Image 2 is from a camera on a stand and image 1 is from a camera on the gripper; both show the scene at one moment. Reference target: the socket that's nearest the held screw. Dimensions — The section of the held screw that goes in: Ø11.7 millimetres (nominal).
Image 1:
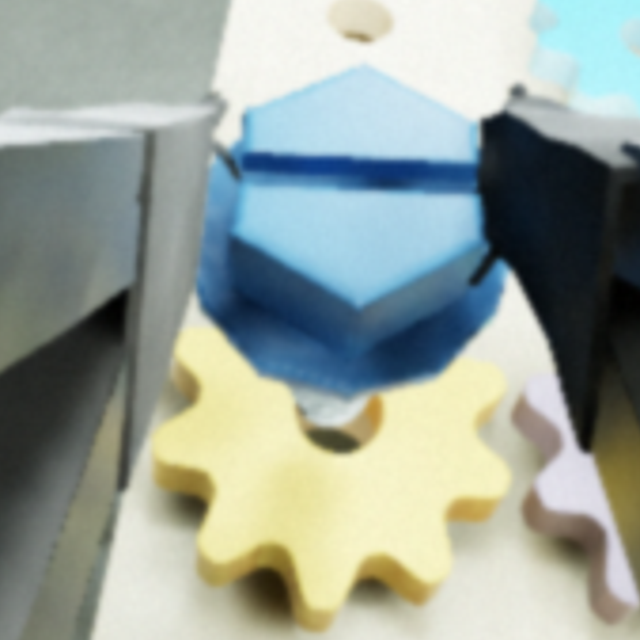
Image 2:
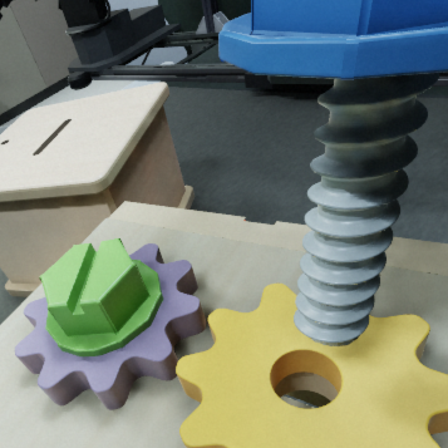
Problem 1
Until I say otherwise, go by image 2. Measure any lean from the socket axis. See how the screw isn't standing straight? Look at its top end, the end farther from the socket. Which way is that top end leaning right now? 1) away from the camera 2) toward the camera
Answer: 1
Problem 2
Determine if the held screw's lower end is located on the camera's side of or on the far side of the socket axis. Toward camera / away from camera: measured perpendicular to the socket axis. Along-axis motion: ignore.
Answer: far side
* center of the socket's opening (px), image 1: [339, 409]
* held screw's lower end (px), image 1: [331, 388]
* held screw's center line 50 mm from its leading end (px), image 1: [359, 216]
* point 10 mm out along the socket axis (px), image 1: [349, 376]
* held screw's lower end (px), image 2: [326, 326]
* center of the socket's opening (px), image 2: [304, 377]
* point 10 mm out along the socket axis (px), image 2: [303, 347]
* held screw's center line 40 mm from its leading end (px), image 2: [373, 74]
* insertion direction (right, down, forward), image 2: [0.28, 0.68, 0.68]
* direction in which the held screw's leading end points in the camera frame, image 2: [0.14, 0.76, 0.64]
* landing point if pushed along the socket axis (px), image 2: [325, 366]
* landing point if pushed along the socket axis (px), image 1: [319, 432]
